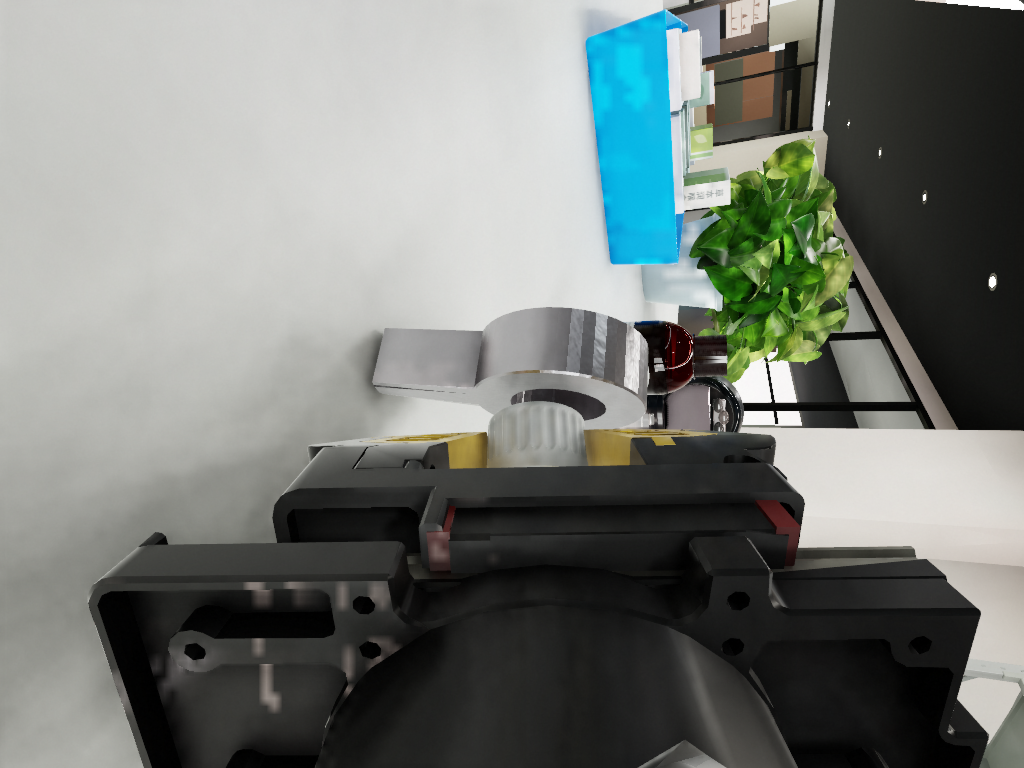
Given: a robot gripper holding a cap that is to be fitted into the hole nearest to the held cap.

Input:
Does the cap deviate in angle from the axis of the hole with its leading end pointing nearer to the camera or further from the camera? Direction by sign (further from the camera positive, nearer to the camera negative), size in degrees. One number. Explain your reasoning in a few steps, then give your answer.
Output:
Leading end at (536, 421)
10 mm back along its center line: (537, 451)
If it were straight, that would be at (532, 453)
The difference has a component of 1.2 px nearer to the camera
At about 0.81 px/mm, that's 1.2 / 0.81 = 1.5 mm
Its tail end leans asin(1.5 / 10) = 9° that way, so its leading end points further from the camera
Answer: 9
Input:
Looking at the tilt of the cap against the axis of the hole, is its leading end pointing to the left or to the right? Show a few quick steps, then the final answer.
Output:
Leading end at (536, 421)
10 mm back along its center line: (537, 451)
If it were straight, that would be at (532, 453)
The difference has a component of 4.4 px to the right
At about 3.36 px/mm, that's 4.4 / 3.36 = 1.3 mm
Its tail end leans asin(1.3 / 10) = 7° that way, so its leading end points to the left
Answer: Left
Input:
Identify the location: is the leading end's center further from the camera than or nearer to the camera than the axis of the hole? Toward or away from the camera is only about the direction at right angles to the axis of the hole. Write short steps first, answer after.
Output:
Leading end at (536, 421), hole at (557, 406)
Gap along the axis ≈ 7.5 mm
Pushed straight in, it lands at (538, 398)
Its miss has a component of 5.8 px nearer to the camera
Scale that way ≈ 1.06 px/mm
Offset = 5.8 / 1.06 = 5.5 mm
Answer: Nearer
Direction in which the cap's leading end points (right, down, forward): [-0.01, -0.86, 0.50]
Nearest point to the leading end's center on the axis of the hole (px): (555, 428)
